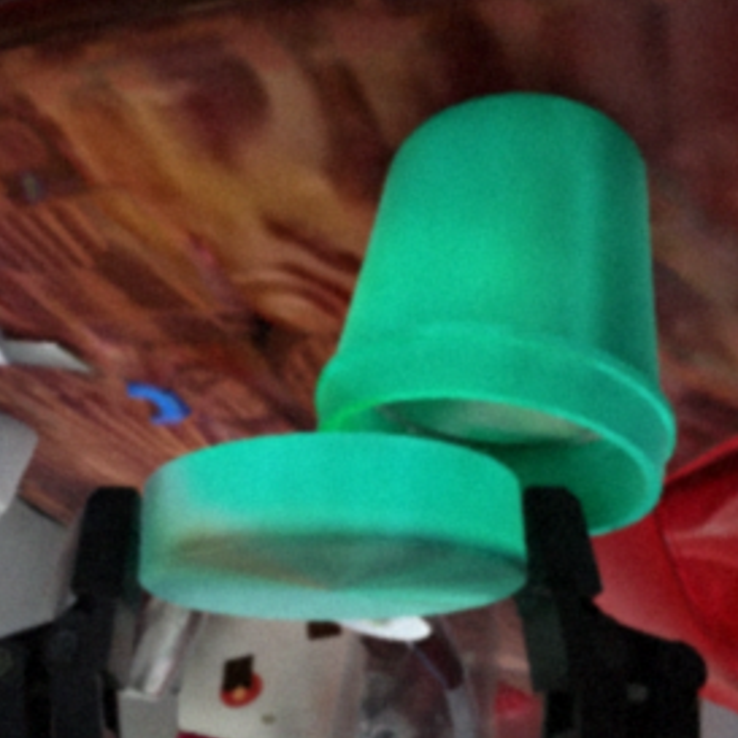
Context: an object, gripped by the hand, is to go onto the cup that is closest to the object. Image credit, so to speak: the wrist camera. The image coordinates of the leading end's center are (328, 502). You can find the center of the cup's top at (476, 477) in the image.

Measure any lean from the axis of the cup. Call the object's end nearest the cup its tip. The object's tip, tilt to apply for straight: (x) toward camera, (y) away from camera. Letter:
y
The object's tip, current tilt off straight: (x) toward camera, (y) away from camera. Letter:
x
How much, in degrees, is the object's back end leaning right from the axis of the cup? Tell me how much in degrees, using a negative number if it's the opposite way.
13.3
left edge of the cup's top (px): (314, 445)
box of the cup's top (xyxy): [317, 390, 662, 540]
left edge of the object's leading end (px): (148, 506)
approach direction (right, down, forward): [0.24, -0.83, 0.50]
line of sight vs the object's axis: 72.8 deg
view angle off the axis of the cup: 65.5 deg
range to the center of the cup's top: 13.7 cm
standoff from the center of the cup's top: 0.0105 m
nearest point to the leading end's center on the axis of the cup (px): (469, 532)
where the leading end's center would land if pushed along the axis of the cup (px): (339, 450)
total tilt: 13.9 deg
